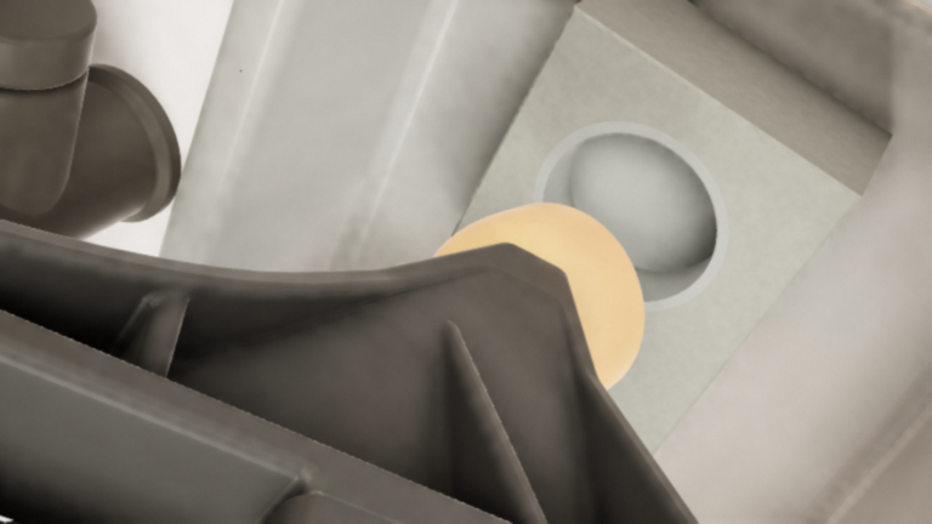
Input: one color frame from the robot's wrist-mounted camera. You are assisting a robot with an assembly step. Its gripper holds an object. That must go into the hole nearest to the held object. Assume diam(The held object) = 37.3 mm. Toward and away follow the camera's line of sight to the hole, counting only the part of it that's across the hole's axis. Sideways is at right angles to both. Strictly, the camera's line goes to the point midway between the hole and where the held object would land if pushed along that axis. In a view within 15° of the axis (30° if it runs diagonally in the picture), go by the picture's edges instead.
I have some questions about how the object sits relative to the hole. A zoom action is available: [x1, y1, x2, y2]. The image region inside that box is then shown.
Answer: [390, 20, 810, 440]
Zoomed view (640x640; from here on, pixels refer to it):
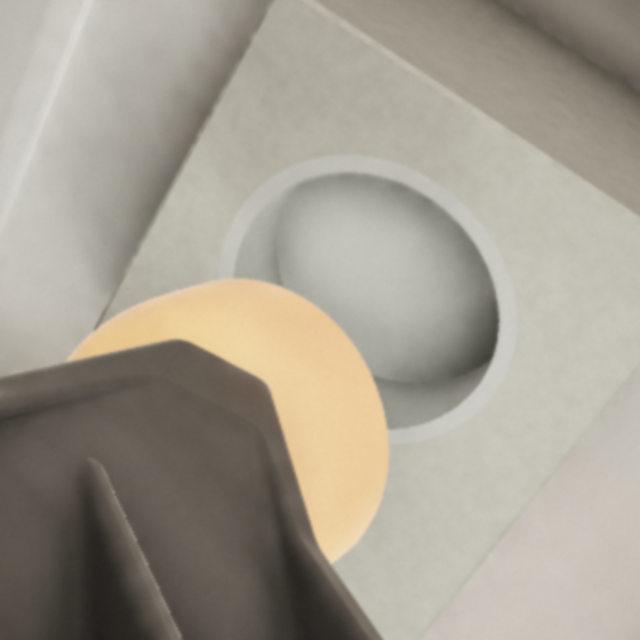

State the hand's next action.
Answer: Tilt the object's tail end 10.7 degrees to the right and 3.2 degrees further from the camera, pivoting on its leading end. Move the object 0.9 mm nearer to the camera. Then push it straight in.
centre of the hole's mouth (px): (361, 305)
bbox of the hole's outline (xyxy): [233, 173, 499, 429]
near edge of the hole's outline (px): (448, 211)
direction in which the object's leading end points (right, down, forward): [0.56, -0.23, 0.80]
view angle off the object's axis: 33.8 degrees
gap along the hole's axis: 37.7 mm
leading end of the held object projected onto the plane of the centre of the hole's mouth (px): (358, 311)
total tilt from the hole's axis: 11.2 degrees
